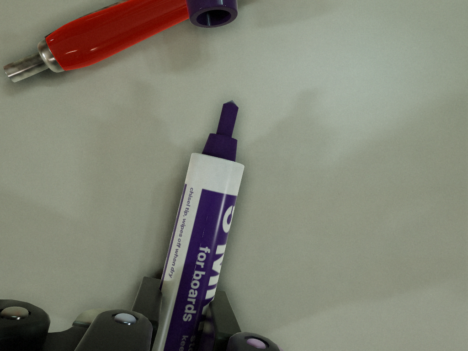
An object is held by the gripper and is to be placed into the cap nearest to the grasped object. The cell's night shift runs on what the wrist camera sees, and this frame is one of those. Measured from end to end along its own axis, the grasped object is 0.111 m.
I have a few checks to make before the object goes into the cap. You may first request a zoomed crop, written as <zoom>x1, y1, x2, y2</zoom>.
<zoom>110, 0, 340, 230</zoom>
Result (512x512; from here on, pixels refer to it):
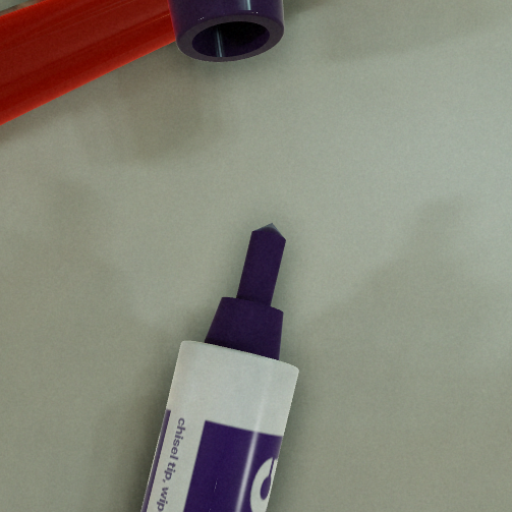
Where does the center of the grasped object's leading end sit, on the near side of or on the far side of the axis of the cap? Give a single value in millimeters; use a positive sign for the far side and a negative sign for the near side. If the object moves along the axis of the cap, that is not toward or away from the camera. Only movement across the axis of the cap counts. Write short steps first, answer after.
Leading end at (272, 222), cap at (230, 40)
Gap along the axis ≈ 27.0 mm
Pushed straight in, it lands at (246, 29)
Its miss has a component of 8.8 px to the near side
Scale that way ≈ 3.14 px/mm
Offset = 8.8 / 3.14 = 2.8 mm
So: -2.8
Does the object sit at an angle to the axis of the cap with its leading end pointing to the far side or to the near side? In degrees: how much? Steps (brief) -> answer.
If it were straight, the object would be seen about 80° from end-on
It's seen about 77° from end-on
Its back end leans 80 - 77 = 3° to the near side, so its leading end points to the far side
So: far side, 3 degrees
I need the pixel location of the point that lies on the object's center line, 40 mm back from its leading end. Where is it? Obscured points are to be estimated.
(206, 499)
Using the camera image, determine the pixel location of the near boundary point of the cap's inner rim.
(228, 22)
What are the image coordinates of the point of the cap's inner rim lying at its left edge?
(191, 45)
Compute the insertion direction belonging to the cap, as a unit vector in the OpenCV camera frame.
[-0.13, -0.99, -0.04]
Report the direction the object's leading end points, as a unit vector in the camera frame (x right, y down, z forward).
[0.23, -0.97, 0.01]
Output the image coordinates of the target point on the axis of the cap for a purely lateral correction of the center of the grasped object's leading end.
(256, 228)
